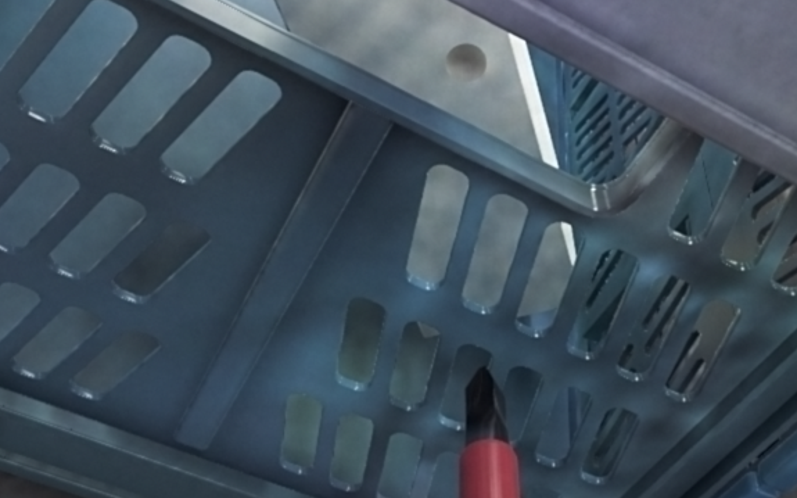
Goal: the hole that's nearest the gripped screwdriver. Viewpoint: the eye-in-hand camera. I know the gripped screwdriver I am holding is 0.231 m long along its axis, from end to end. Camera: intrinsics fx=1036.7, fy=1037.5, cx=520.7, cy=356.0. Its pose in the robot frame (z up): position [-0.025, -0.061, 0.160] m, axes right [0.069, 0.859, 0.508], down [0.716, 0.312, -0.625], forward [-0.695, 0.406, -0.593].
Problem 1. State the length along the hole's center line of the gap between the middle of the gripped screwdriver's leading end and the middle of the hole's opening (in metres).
0.084 m
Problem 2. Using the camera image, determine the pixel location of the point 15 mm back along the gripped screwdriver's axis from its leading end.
(487, 454)
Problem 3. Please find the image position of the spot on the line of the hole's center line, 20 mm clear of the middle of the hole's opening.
(469, 120)
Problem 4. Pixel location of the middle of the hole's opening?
(466, 63)
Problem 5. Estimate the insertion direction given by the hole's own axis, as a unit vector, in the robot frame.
[-1.00, 0.00, 0.00]
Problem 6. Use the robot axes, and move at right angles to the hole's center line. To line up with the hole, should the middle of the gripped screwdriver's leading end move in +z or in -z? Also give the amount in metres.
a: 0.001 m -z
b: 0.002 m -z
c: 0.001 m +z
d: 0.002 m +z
b
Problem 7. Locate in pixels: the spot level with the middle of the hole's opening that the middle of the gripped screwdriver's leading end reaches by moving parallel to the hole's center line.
(464, 52)
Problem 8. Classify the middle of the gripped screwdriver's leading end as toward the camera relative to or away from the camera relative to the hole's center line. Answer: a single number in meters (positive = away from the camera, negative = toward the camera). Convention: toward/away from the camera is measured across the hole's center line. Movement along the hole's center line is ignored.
-0.002
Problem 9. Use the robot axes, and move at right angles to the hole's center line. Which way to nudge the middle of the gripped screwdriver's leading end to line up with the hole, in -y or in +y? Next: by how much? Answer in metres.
+y, 0.001 m
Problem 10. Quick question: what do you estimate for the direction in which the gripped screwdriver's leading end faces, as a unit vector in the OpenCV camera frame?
[-0.06, -0.72, 0.69]
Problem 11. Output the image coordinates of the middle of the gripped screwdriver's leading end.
(483, 368)
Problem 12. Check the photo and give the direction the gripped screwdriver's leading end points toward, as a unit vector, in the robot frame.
[-1.00, 0.01, 0.01]
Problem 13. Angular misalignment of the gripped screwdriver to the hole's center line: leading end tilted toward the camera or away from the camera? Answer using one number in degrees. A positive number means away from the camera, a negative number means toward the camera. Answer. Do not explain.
0
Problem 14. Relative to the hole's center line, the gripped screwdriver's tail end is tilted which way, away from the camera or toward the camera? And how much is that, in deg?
0°
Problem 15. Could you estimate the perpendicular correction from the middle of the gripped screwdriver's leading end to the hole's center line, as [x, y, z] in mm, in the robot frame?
[0.0, 1.2, -1.8]
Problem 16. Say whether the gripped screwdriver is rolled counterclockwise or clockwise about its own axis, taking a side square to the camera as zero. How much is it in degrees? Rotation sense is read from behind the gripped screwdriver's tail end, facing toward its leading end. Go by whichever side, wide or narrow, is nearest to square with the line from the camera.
Counterclockwise, 21°
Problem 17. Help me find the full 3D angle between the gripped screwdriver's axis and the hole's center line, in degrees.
1°
